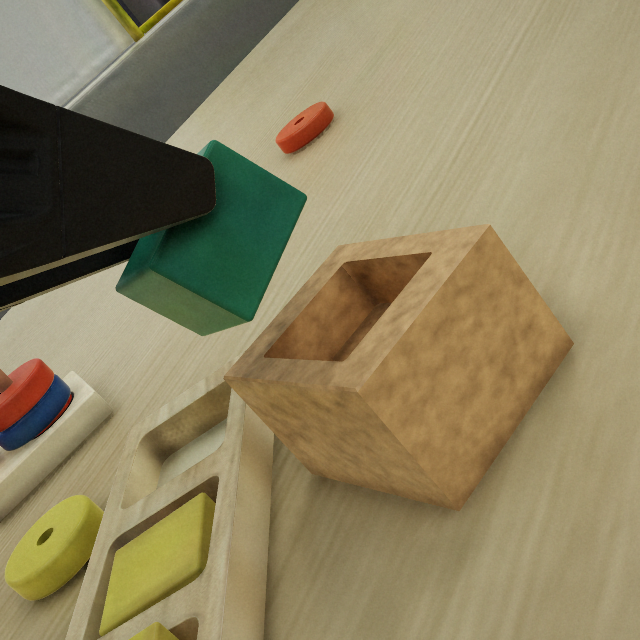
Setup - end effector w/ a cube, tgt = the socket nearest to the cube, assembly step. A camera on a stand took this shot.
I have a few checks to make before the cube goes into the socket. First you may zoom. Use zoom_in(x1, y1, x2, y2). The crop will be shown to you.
zoom_in(110, 110, 500, 500)
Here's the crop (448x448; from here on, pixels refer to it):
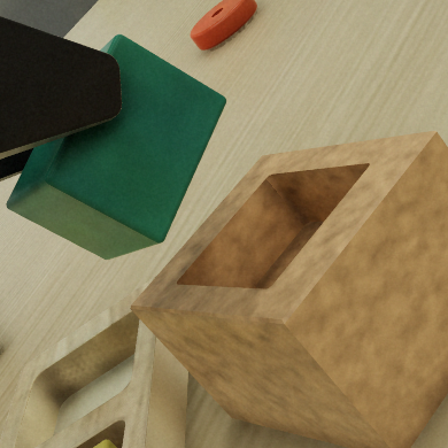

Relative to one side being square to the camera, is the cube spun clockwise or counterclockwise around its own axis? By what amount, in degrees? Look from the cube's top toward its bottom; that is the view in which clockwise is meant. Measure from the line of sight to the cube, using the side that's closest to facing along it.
18° counterclockwise

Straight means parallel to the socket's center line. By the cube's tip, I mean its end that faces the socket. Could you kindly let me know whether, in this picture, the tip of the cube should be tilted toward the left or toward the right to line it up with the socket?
The tip should be tilted toward the left.

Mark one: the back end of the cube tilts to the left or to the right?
left

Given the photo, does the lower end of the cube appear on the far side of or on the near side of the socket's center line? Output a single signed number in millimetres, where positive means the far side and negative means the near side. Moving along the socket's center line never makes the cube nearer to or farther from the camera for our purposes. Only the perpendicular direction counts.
6.2

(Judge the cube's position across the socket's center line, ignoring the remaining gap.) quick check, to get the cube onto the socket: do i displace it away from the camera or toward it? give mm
toward the camera, 6.2 mm
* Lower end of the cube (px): [166, 184]
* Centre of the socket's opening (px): [269, 225]
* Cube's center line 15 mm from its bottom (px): [101, 147]
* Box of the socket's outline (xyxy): [174, 162, 371, 289]
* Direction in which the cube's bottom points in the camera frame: [0.83, 0.46, 0.33]
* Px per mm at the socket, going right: 4.9
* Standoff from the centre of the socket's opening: 18.8 mm
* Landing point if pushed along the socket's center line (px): [222, 250]
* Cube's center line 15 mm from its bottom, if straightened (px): [118, 128]
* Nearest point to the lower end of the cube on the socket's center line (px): [212, 157]
